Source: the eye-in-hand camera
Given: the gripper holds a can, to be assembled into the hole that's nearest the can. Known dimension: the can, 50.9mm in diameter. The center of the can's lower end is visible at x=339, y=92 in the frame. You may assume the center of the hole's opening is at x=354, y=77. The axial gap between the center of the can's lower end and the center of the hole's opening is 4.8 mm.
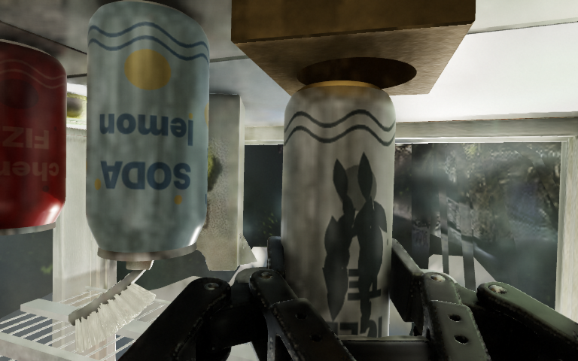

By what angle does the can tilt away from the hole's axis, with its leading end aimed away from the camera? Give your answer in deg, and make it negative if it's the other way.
1
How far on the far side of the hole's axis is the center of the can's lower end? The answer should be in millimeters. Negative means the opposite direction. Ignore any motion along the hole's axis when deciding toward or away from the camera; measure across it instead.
6.4
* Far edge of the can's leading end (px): x=340, y=101
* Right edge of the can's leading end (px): x=384, y=91
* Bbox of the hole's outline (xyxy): [296, 57, 416, 91]
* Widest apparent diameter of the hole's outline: 120 px
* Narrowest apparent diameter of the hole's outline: 34 px
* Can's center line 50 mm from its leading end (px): x=336, y=198
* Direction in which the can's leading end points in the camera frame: [0.03, -1.00, -0.01]
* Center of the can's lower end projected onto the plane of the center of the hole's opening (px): x=339, y=81
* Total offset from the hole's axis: 9.3 mm
